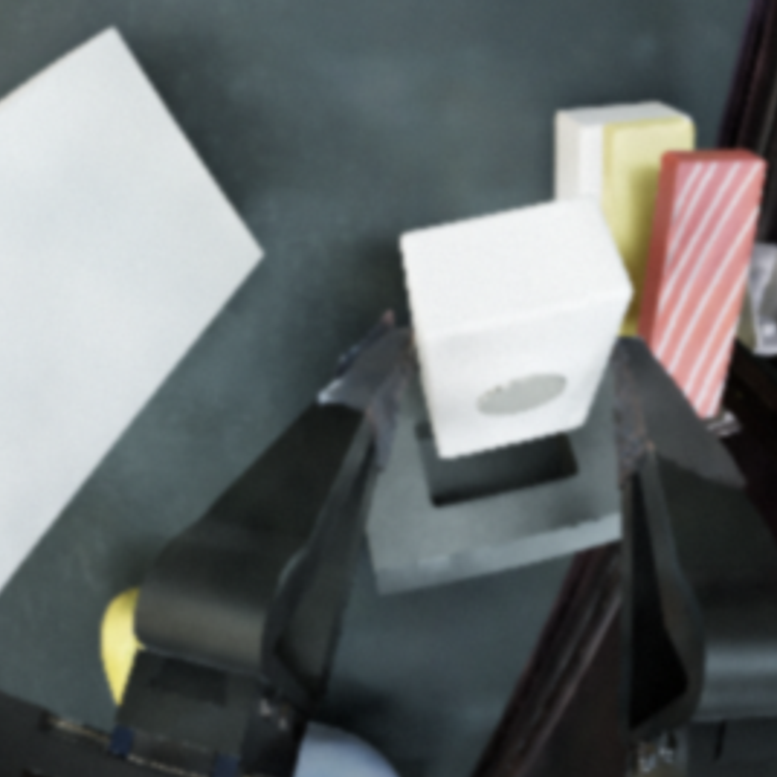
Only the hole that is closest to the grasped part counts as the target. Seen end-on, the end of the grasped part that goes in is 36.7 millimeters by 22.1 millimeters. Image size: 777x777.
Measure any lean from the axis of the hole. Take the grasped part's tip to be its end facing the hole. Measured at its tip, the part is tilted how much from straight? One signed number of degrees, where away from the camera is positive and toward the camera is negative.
+4°
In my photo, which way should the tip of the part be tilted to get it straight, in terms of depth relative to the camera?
Toward the camera
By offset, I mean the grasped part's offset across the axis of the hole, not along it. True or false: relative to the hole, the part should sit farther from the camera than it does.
False
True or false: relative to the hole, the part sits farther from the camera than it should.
True
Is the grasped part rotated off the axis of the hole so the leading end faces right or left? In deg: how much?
right, 3 degrees
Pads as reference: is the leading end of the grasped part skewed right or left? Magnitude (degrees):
0 degrees
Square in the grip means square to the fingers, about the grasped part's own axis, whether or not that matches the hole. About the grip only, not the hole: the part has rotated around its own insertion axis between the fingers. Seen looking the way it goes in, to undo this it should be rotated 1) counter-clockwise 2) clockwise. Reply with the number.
2
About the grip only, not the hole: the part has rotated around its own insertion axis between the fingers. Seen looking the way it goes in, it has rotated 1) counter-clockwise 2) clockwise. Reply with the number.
1
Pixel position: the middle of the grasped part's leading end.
(502, 404)
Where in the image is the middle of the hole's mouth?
(496, 450)
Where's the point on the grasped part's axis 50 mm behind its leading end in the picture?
(511, 315)
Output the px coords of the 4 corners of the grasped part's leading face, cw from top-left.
(421, 380), (560, 349), (584, 426), (440, 461)
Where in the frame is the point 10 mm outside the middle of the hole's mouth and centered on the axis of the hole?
(500, 436)
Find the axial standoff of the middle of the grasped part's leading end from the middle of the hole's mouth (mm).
7 mm
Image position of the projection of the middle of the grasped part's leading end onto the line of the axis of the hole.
(499, 440)
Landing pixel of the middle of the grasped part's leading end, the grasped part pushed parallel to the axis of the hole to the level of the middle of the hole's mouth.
(499, 414)
